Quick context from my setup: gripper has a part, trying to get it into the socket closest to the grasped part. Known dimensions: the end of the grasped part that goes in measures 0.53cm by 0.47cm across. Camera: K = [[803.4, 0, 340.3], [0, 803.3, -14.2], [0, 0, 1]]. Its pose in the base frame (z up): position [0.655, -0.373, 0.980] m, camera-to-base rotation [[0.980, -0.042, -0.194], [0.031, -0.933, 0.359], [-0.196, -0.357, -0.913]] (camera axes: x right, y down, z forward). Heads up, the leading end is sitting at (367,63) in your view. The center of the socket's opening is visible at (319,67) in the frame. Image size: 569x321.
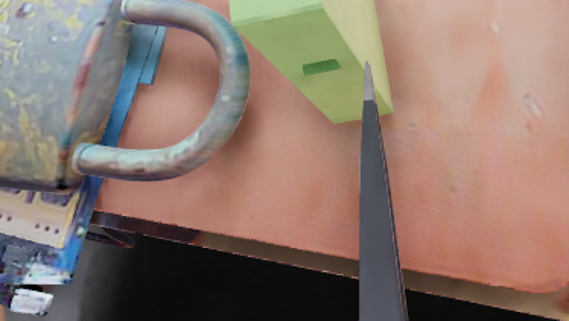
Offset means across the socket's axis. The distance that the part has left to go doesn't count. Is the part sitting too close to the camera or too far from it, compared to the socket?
Too close
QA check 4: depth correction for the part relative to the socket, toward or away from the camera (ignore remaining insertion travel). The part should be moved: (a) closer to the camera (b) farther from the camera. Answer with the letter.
b
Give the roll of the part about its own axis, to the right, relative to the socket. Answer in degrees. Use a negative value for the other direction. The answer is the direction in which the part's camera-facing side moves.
-2.9
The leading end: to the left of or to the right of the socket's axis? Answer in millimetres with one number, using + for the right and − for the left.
8.5
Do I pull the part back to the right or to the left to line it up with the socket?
left
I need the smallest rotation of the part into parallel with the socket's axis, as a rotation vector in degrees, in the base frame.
[2, 0, 5]
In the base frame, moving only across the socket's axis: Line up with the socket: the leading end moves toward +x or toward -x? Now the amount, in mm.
-x, 8.5 mm
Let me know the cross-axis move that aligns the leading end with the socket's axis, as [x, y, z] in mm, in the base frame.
[-8.5, -1.5, -0.3]
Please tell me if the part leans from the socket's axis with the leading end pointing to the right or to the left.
right
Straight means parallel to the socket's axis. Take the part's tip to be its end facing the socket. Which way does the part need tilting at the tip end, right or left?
Left
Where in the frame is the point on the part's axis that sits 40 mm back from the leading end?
(382,311)
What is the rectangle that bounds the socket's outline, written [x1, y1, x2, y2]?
[295, 58, 343, 76]
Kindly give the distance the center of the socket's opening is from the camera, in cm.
14.2 cm
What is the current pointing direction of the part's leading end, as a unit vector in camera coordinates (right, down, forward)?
[-0.04, -0.92, 0.40]
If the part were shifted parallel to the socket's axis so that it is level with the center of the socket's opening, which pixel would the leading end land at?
(366,57)
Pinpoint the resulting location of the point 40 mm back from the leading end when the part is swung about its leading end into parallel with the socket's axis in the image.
(408,308)
